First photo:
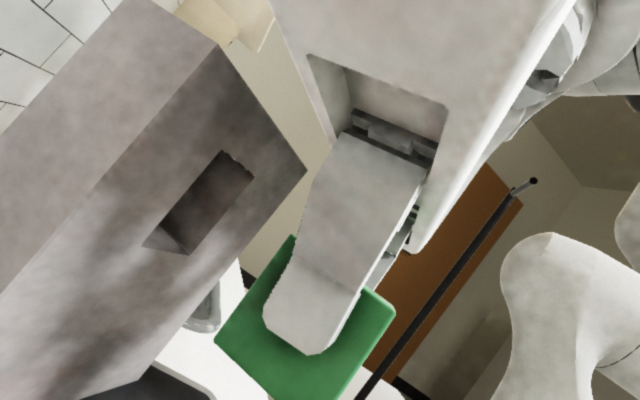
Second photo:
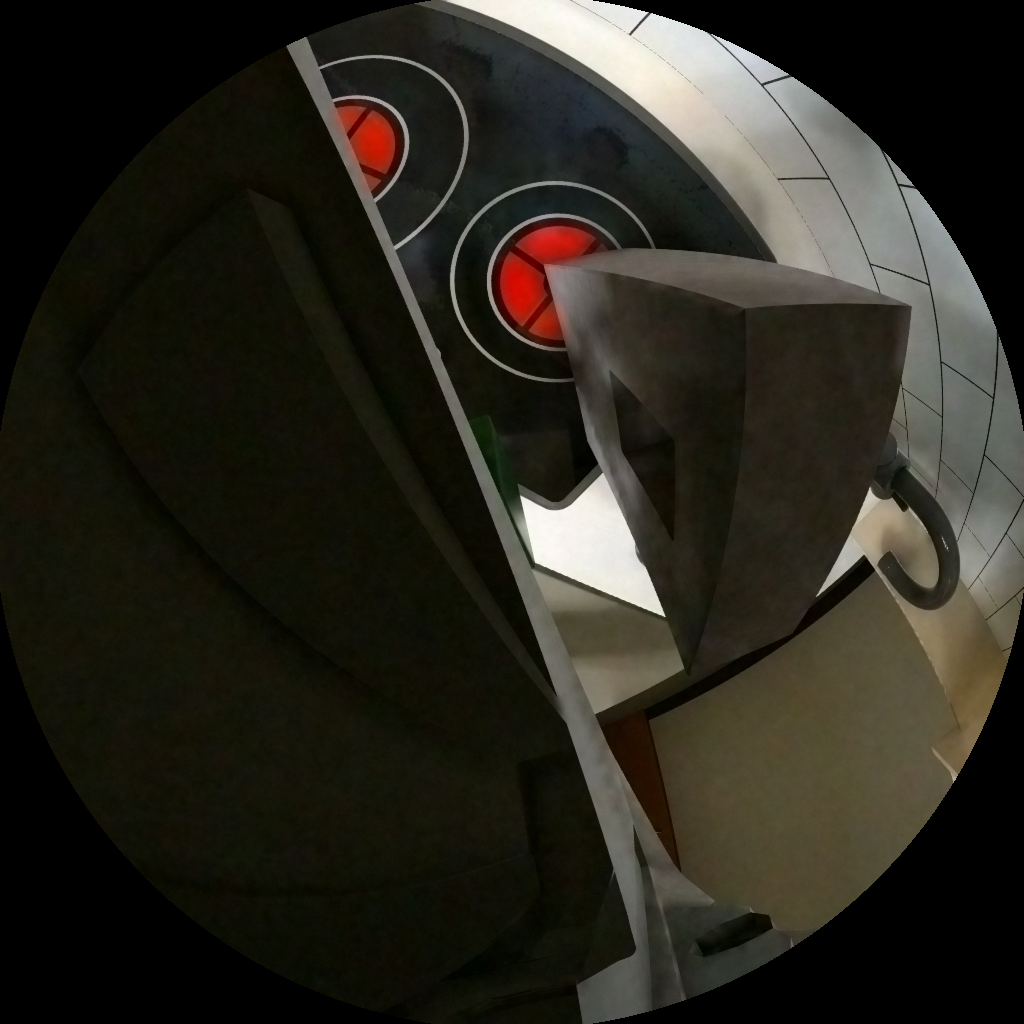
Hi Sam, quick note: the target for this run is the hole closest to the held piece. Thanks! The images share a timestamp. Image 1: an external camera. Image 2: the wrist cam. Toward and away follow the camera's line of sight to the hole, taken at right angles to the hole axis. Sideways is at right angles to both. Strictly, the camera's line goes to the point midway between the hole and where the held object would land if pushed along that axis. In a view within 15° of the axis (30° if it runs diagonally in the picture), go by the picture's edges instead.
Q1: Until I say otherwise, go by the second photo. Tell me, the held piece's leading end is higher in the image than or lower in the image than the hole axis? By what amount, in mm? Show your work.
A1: Leading end at (510, 484), hole at (641, 447)
Gap along the axis ≈ 33.2 mm
Pushed straight in, it lands at (633, 449)
Its miss has a component of 0.5 px down in the image
Scale that way ≈ 4.05 px/mm
Offset = 0.5 / 4.05 = 0.1 mm
=> Lower, 0.1 mm
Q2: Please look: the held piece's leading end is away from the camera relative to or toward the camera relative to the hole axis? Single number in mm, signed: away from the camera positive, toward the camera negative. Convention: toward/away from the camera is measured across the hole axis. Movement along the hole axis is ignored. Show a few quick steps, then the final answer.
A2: The second photo: leading end at (510, 484), hole at (641, 447)
The first photo: leading end at (265, 285), hole at (204, 207)
Let g be the gap along the axis, d the offset away from the second photo's camera, and s the offset downward in the second photo
s ≈ 0.1 mm
In the second photo it looks 34.1 mm out along the axis: 0.97 g + 0.26 d = 34.1
In the first photo it looks 5.5 mm across the axis (down is positive): 0.7 d - 0.71 s = 5.5
Solving: g = 33.0 mm, d = 8.0 mm
=> 8.0
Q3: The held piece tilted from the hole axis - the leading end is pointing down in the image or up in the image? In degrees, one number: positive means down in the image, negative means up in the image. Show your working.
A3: Leading end at (510, 484)
10 mm back along its center line: (475, 496)
If it were straight, that would be at (474, 494)
The difference has a component of 2.2 px down in the image
At about 3.81 px/mm, that's 2.2 / 3.81 = 0.6 mm
Its tail end leans asin(0.6 / 10) = 3° that way, so its leading end points up in the image
=> -3
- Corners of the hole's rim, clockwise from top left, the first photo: (222, 148), (255, 176), (189, 255), (139, 246)
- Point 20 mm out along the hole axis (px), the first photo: (244, 243)
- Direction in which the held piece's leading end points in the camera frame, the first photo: [-0.79, -0.55, 0.28]
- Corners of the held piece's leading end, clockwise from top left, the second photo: (488, 411), (517, 480), (537, 569), (500, 489)
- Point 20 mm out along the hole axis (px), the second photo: (560, 469)
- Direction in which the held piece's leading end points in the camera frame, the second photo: [0.94, -0.32, -0.12]
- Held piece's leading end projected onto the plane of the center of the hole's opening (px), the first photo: (199, 224)
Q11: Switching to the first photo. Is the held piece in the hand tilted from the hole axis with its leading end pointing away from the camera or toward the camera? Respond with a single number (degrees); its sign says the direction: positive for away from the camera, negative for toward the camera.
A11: -2
